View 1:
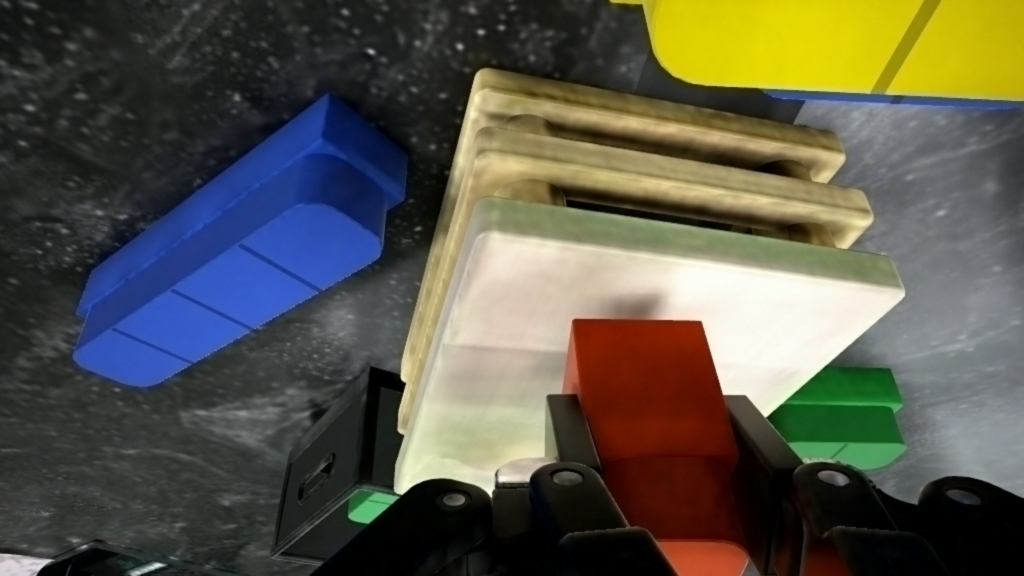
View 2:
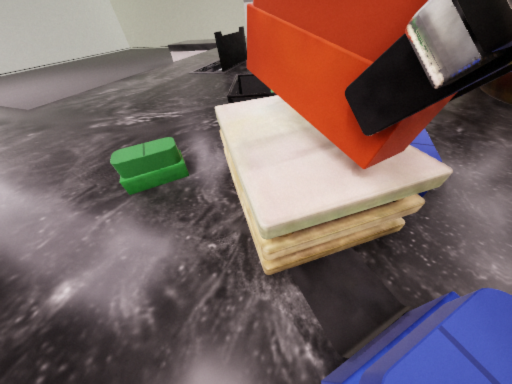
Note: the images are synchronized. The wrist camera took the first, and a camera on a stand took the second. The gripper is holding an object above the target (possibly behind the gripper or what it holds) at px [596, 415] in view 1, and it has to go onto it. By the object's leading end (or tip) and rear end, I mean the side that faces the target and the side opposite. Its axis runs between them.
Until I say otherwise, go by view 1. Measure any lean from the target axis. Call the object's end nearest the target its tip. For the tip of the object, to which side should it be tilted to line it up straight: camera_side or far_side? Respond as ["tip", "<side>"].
["tip", "camera_side"]

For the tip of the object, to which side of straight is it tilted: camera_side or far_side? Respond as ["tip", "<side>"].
["tip", "far_side"]

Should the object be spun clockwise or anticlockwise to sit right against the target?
clockwise

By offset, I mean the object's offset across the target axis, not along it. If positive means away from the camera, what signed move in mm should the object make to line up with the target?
+7.9 mm

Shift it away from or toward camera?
Away

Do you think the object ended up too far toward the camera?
Yes
